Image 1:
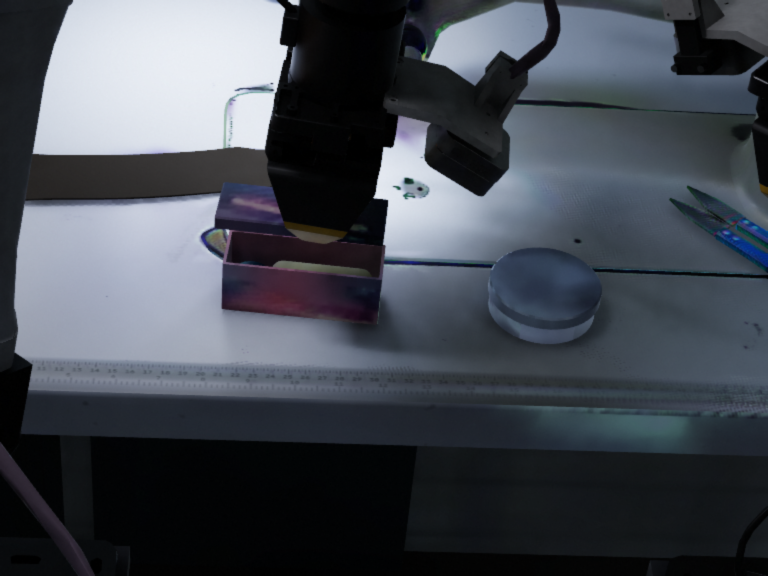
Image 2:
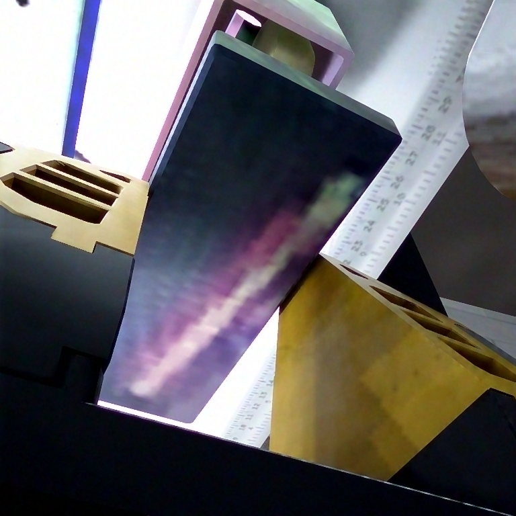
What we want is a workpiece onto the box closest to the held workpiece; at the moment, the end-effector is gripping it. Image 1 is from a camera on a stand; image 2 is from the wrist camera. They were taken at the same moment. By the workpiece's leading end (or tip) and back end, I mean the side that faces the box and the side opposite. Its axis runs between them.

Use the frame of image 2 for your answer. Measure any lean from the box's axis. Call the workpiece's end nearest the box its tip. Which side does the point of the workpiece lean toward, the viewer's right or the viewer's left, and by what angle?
The viewer's right, 2.1°
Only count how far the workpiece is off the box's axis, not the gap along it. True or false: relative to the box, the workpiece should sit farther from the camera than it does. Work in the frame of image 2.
False
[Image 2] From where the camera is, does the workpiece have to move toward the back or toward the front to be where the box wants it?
front
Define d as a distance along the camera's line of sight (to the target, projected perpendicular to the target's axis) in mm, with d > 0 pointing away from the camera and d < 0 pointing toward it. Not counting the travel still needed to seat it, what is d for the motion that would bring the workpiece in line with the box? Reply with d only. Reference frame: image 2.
-3
